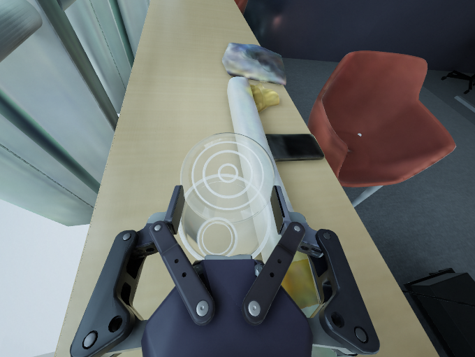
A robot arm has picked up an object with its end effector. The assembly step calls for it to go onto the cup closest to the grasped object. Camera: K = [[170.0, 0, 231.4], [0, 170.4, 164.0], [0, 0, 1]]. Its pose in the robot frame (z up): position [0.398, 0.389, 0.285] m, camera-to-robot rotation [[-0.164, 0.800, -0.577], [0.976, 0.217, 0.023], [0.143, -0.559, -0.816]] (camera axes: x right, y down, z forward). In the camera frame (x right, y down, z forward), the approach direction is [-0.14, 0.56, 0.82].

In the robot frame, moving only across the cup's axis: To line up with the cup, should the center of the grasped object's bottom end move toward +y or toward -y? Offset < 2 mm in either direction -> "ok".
+y
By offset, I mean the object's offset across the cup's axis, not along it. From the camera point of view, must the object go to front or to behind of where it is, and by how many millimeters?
To front, 33.7 mm
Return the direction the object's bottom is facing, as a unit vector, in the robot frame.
[-0.23, 0.07, -0.97]
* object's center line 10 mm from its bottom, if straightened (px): [229, 170]
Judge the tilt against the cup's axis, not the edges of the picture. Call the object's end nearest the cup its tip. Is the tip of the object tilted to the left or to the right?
The tip is tilted to the right.
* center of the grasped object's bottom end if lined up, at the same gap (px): [227, 208]
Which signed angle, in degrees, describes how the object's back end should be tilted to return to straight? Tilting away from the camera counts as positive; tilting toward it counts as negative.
+14°
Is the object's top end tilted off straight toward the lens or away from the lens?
Toward the lens, 14 degrees.
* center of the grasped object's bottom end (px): [228, 175]
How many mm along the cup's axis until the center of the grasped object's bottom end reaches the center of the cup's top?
Unclear at this size: roughly 7 to 25 mm. A closer look would help.
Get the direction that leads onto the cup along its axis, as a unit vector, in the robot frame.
[0.00, 0.00, -1.00]
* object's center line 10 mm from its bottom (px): [228, 172]
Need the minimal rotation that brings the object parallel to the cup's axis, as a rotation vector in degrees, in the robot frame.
[-4, -13, 0]
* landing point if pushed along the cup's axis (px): [226, 182]
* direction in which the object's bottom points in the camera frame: [-0.03, 0.37, 0.93]
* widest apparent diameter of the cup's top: 95 px
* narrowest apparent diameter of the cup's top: 93 px
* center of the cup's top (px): [226, 213]
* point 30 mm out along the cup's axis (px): [230, 201]
